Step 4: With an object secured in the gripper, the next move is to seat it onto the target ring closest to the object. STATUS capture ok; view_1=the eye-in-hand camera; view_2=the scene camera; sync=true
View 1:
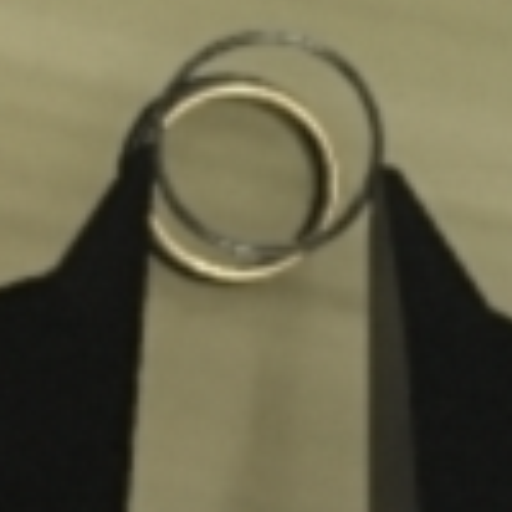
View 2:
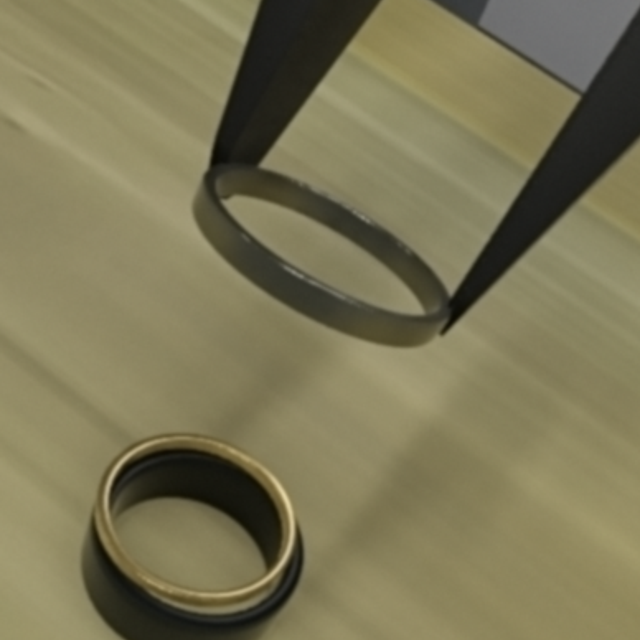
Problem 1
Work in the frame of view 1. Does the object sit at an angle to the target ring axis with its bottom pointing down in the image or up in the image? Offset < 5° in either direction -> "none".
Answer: up
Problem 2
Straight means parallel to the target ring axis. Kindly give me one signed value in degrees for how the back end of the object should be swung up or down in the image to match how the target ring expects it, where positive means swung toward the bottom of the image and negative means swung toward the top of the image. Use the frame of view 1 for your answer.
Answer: -13°
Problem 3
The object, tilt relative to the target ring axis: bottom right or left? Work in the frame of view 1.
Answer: right
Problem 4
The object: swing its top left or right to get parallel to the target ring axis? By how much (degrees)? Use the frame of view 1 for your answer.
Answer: right, 2°
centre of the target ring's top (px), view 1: (240, 181)
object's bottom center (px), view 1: (266, 143)
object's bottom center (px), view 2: (318, 264)
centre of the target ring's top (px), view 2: (201, 509)
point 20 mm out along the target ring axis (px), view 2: (262, 375)
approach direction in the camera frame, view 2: [-0.34, 0.62, 0.71]
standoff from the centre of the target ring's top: 32.0 mm
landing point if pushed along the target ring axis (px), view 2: (204, 508)
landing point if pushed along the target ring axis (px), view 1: (238, 183)
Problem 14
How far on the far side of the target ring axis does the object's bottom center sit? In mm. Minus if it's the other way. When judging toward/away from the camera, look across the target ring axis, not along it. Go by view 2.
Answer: 0.3
